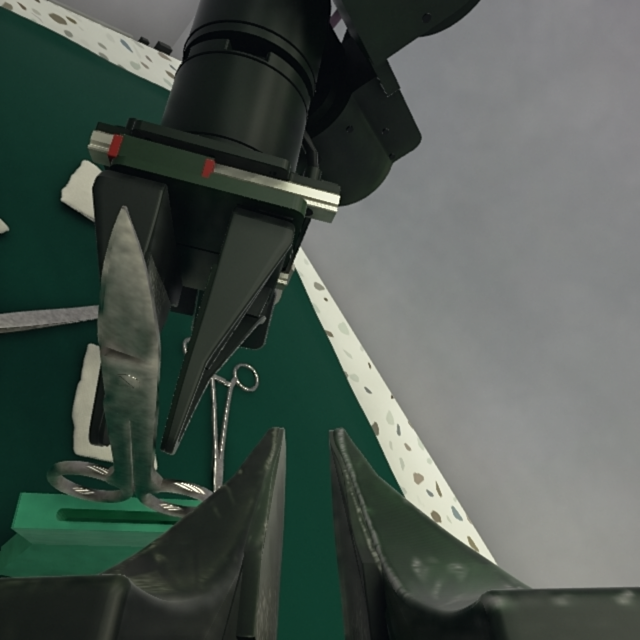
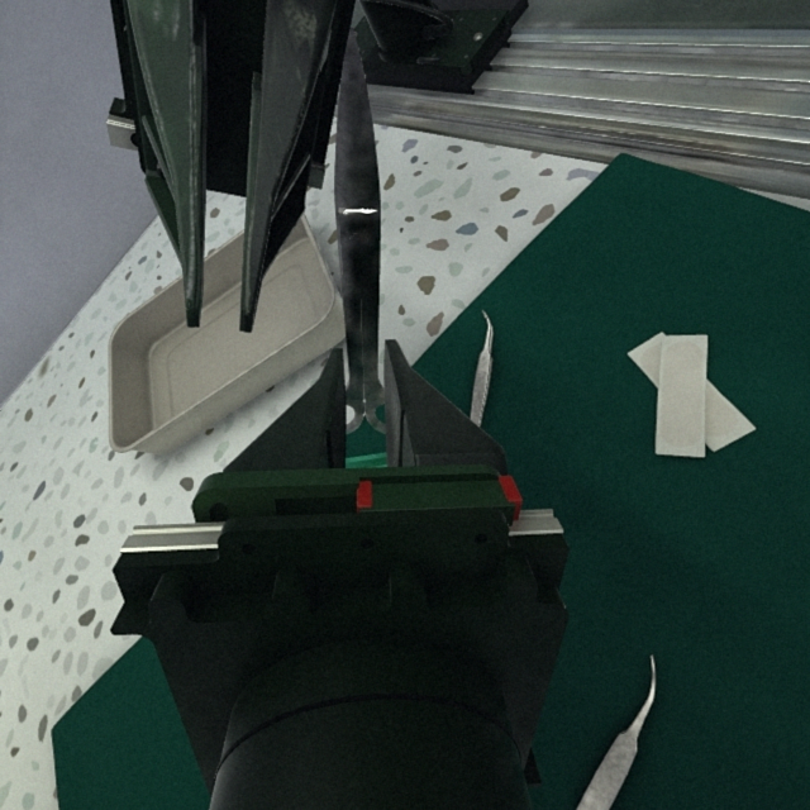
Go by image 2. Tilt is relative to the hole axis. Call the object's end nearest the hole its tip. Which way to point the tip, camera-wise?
Toward the camera.

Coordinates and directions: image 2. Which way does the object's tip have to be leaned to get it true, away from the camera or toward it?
Toward

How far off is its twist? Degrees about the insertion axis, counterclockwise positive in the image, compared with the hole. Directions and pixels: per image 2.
-8

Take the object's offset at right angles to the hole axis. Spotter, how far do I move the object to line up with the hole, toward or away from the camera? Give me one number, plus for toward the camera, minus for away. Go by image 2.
-0.6 mm

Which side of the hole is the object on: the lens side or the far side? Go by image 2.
the lens side

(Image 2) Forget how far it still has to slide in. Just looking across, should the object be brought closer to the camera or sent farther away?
farther away
